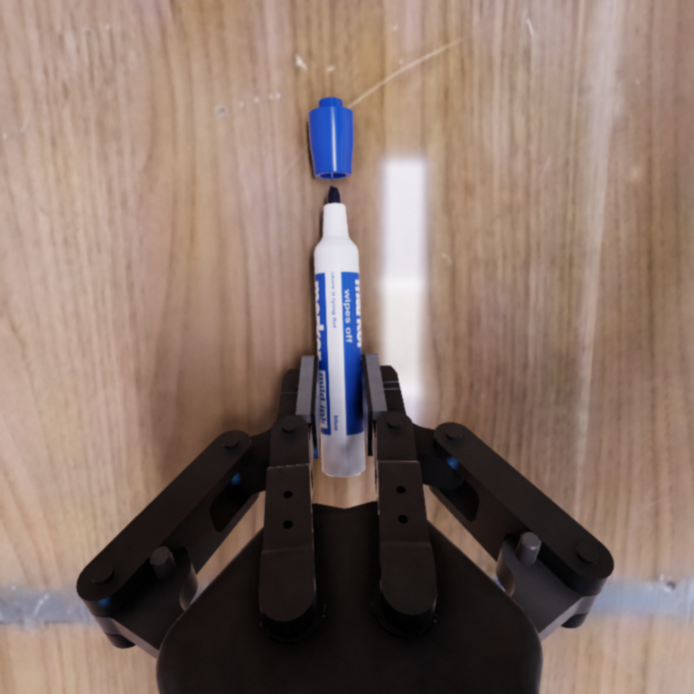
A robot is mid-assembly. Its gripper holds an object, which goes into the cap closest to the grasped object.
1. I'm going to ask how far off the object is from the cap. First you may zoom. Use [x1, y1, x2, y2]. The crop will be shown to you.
[280, 150, 410, 280]
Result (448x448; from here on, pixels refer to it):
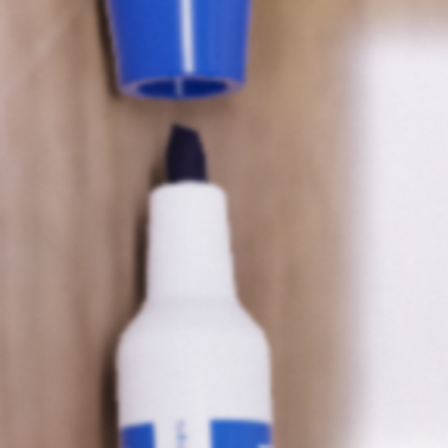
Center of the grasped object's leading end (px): (179, 118)
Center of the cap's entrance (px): (182, 88)
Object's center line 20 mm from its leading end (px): (185, 290)
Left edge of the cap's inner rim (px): (137, 89)
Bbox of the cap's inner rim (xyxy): [138, 79, 227, 97]
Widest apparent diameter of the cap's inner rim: 89 px
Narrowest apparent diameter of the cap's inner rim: 18 px
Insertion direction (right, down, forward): [-0.03, -0.99, -0.17]
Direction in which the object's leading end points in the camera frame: [-0.03, -1.00, -0.05]
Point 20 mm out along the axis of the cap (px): (188, 262)
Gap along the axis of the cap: 3.7 mm
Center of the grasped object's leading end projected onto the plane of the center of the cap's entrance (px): (178, 85)
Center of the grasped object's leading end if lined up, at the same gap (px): (183, 121)
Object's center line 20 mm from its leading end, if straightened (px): (186, 293)
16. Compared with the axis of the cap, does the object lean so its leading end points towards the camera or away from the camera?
Away
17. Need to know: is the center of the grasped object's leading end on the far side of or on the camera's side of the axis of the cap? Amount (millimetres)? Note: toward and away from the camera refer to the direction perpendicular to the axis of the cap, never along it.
1.8 mm to the camera's side
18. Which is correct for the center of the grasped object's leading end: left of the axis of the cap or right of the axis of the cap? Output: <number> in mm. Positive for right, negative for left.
-0.4
